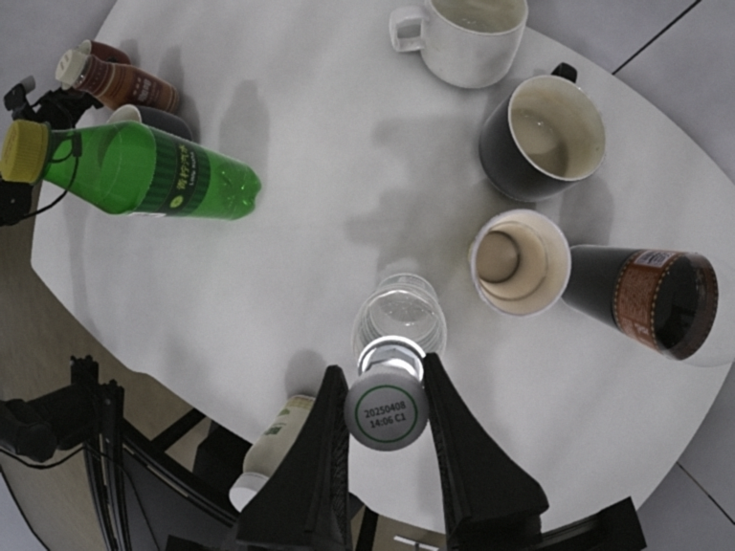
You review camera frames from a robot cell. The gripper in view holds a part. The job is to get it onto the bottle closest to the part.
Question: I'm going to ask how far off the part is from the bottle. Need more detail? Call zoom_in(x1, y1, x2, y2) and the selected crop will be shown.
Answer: zoom_in(300, 340, 430, 470)
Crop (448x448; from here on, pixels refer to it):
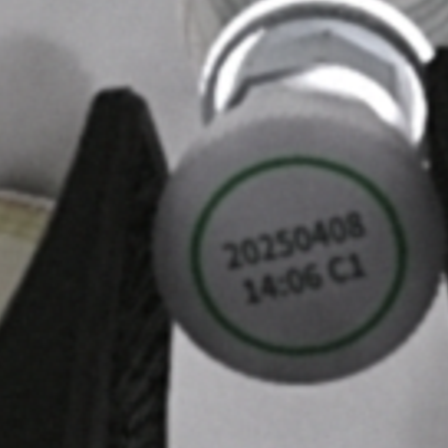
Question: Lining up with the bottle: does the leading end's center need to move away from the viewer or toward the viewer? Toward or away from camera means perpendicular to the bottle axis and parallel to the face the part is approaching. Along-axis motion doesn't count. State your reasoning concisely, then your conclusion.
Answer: Leading end at (300, 220), bottle at (310, 157)
Gap along the axis ≈ 10.0 mm
Pushed straight on, it lands at (308, 181)
Its miss has a component of 23.9 px away from the viewer
Scale that way ≈ 7.17 px/mm
Offset = 23.9 / 7.17 = 3.3 mm
=> Toward
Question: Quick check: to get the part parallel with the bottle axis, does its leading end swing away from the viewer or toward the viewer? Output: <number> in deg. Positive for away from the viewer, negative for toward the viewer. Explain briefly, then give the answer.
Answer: Leading end at (300, 220)
10 mm back along its center line: (299, 246)
If it were straight, that would be at (292, 264)
The difference has a component of 17.9 px toward the viewer
At about 7.83 px/mm, that's 17.9 / 7.83 = 2.3 mm
Its rear end leans asin(2.3 / 10) = 13° that way, so its leading end points away from the viewer
=> -13
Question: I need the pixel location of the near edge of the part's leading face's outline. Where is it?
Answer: (324, 91)
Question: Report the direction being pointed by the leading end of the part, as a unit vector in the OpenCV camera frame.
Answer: [0.08, 0.11, 0.99]
